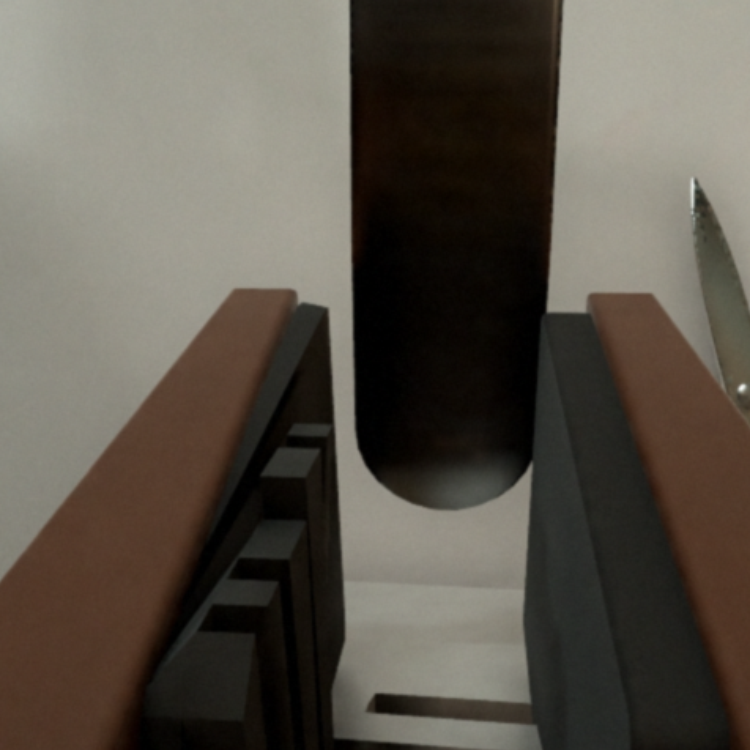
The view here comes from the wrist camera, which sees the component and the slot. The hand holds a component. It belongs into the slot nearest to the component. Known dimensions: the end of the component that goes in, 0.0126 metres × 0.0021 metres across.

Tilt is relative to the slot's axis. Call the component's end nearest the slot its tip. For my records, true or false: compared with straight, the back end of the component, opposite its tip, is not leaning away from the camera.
True

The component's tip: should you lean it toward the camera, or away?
toward

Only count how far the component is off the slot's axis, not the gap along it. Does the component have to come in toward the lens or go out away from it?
in

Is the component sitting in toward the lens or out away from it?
out

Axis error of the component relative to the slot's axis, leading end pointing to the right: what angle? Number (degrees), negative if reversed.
-1

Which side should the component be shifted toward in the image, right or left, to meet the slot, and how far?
Right, 2.2 mm

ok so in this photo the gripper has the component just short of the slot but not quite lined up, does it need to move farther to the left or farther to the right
farther to the right

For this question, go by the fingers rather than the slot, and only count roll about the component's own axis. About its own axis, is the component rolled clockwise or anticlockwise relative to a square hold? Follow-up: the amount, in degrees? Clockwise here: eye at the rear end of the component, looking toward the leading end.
clockwise, 1 degree

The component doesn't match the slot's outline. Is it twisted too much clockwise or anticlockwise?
anticlockwise

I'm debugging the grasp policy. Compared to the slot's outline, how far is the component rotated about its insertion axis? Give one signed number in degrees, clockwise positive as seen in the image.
-6°

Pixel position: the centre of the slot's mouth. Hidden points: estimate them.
(475, 709)

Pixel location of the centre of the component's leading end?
(445, 501)

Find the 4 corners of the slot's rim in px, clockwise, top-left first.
(374, 692), (585, 707), (586, 729), (363, 712)

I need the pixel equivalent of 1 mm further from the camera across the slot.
5.9

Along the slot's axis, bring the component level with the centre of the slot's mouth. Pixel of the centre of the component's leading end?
(443, 673)
